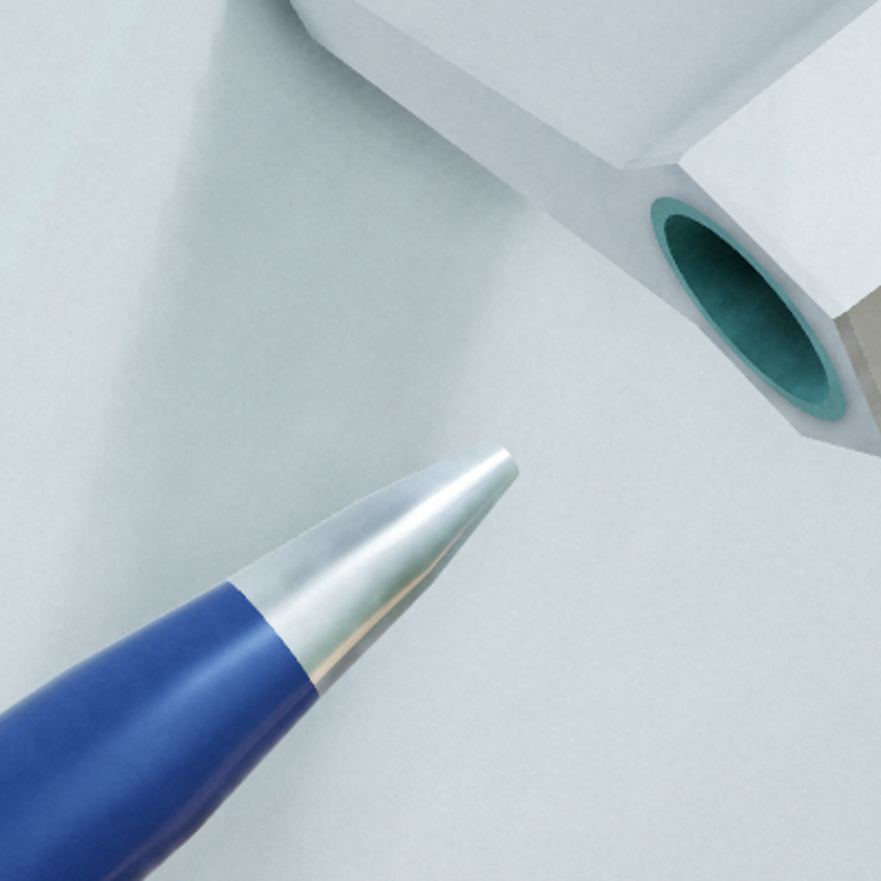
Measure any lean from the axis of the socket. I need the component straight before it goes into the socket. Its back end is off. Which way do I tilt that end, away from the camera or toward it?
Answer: Away from the camera.
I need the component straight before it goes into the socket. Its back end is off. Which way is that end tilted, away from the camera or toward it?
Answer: Toward the camera.
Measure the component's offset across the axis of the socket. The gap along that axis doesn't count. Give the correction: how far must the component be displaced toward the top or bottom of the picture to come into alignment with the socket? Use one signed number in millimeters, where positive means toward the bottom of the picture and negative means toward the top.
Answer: +1.5 mm
